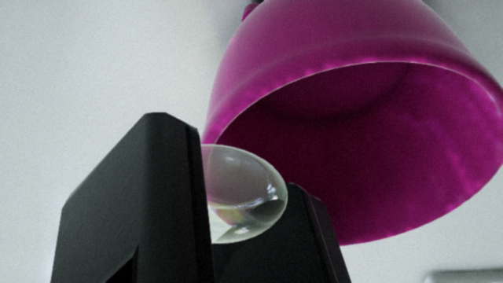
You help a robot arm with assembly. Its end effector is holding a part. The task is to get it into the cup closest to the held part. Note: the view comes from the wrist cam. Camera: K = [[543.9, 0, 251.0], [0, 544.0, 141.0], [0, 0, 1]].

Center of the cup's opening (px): (353, 171)
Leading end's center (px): (215, 178)
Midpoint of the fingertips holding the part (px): (195, 202)
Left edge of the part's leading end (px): (148, 182)
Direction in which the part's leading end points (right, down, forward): [0.04, -0.79, 0.61]
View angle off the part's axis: 57°
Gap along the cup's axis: 15.5 mm
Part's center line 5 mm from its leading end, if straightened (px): (216, 210)
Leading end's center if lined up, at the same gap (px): (371, 246)
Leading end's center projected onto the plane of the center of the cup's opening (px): (211, 95)

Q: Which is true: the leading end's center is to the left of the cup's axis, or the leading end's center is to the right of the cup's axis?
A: Left

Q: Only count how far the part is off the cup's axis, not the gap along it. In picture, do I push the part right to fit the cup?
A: Yes

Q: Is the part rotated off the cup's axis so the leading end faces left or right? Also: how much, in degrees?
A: Right, 7°

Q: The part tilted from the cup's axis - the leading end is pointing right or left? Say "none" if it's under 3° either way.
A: Right

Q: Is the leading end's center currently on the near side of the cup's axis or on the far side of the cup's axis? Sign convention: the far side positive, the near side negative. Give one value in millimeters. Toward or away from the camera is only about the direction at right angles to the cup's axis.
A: -25.9

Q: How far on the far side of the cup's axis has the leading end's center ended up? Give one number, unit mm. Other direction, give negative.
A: -25.9
